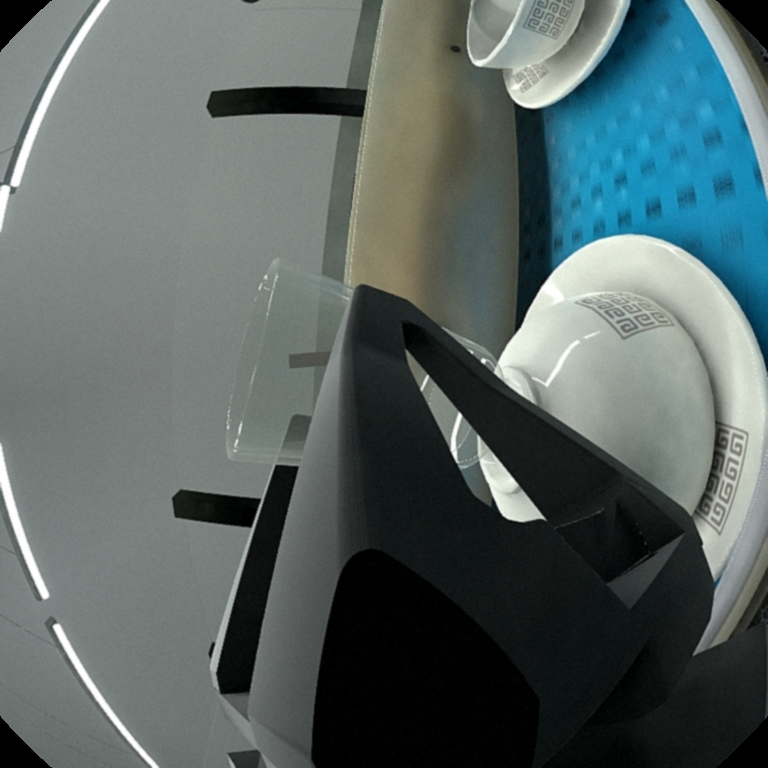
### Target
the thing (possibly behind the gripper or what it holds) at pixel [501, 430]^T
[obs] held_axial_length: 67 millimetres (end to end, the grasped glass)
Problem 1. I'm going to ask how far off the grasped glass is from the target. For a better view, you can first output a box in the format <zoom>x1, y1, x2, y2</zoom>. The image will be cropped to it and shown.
<zoom>120, 180, 570, 630</zoom>
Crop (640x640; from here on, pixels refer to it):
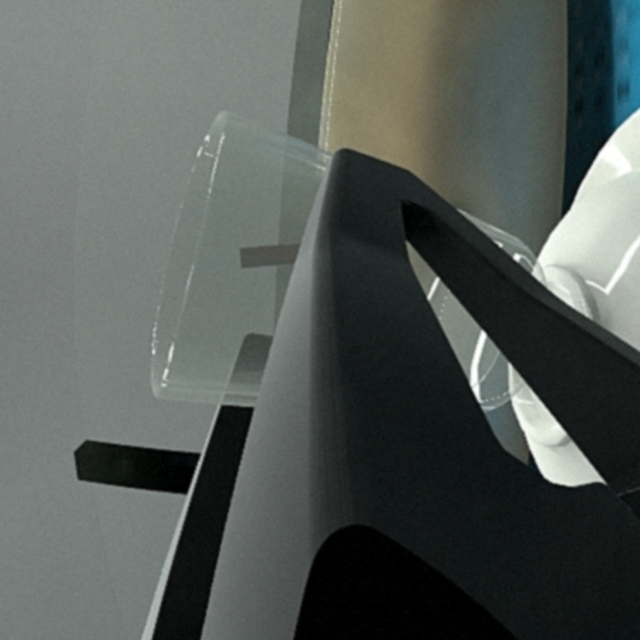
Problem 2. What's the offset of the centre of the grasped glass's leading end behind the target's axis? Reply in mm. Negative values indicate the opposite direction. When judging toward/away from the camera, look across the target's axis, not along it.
-8
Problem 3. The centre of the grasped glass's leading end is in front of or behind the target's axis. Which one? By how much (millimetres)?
8 mm in front
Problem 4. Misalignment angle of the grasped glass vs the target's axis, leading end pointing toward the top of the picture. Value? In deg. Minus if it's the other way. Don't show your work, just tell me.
-7
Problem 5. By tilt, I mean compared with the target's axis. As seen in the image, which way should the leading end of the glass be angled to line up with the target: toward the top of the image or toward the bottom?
top
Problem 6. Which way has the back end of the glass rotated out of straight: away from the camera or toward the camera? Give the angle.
Toward the camera, 21°
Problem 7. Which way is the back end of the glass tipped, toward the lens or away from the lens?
Toward the lens
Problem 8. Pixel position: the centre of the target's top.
(542, 356)
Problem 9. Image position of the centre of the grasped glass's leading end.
(486, 324)
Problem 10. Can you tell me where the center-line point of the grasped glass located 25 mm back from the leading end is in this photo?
(392, 301)
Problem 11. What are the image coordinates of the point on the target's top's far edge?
(506, 353)
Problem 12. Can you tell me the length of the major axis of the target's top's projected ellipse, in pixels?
182
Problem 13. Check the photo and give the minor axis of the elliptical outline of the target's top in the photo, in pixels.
84
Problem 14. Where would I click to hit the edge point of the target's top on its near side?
(591, 360)
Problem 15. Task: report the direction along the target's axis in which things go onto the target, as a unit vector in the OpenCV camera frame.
[0.99, 0.06, 0.14]
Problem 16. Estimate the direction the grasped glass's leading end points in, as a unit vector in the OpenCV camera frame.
[0.86, 0.21, 0.47]
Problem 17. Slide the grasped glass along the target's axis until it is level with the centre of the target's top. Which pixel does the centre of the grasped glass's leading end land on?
(559, 326)
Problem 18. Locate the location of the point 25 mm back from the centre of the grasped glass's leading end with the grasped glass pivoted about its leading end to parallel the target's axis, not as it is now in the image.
(375, 318)
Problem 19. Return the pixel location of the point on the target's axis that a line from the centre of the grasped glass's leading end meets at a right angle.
(472, 355)
